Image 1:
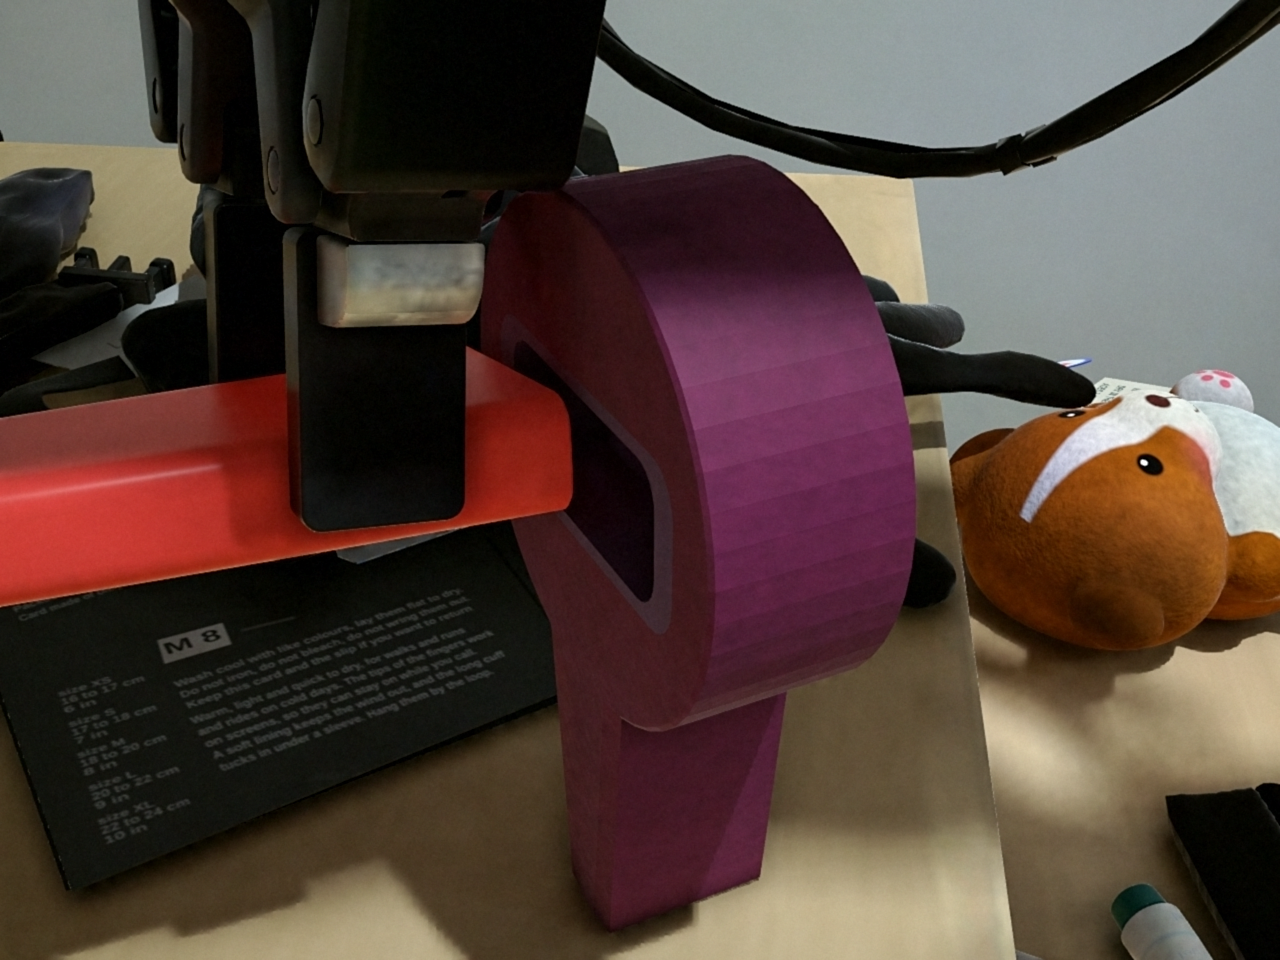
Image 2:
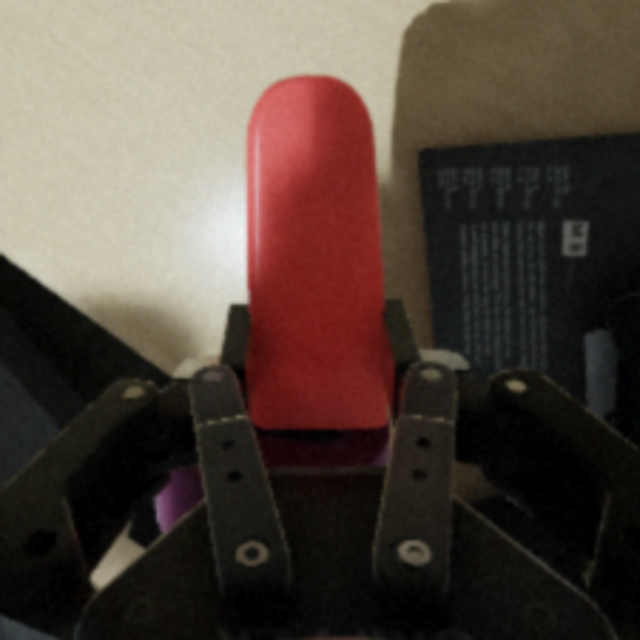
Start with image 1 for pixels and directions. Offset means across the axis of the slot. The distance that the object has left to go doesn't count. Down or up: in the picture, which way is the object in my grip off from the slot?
up

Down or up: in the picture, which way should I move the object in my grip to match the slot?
down

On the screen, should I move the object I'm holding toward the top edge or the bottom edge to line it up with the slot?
bottom

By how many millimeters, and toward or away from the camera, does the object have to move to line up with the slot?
14.5 mm toward the camera.

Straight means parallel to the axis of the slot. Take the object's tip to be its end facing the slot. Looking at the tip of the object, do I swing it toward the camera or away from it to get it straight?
Toward

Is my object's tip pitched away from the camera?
Yes.

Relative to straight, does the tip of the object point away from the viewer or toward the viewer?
away

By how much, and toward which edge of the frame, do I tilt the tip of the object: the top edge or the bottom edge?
4° toward the top edge

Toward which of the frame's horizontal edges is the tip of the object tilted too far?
Toward the bottom edge

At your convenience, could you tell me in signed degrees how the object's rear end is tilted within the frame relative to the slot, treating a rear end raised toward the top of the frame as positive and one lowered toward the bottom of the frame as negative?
+4°

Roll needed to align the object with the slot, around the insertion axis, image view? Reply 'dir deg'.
cw 13

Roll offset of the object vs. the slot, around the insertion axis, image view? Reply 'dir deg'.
ccw 13
